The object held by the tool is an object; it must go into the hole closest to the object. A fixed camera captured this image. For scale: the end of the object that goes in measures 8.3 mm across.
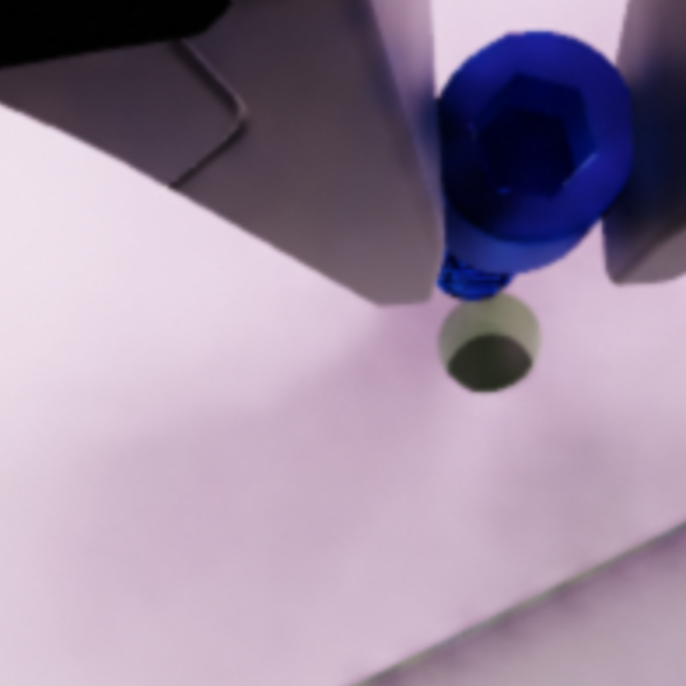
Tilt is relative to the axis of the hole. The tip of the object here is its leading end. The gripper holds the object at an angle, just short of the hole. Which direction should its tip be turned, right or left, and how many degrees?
Right, 9 degrees
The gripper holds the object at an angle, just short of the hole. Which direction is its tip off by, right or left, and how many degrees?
Left, 9 degrees
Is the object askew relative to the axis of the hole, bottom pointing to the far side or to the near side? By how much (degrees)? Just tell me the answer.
Far side, 5 deg
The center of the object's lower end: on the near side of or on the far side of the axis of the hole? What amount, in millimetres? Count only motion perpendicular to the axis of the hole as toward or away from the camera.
Far side, 6.8 mm
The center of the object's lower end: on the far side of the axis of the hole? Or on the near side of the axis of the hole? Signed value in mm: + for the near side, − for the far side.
-6.8
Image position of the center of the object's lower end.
(472, 254)
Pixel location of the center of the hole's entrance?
(489, 342)
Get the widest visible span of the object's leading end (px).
99 px
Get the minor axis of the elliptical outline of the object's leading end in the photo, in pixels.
94 px
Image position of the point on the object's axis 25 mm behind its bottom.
(529, 150)
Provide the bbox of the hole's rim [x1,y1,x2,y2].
[439, 292, 540, 391]
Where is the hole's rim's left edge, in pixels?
(438, 347)
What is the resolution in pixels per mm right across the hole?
11.3
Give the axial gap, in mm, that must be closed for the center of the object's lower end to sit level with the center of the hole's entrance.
Unclear from nearly end-on: about 0 to 6 mm. A look from the side would help.
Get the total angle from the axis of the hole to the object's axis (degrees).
10 deg
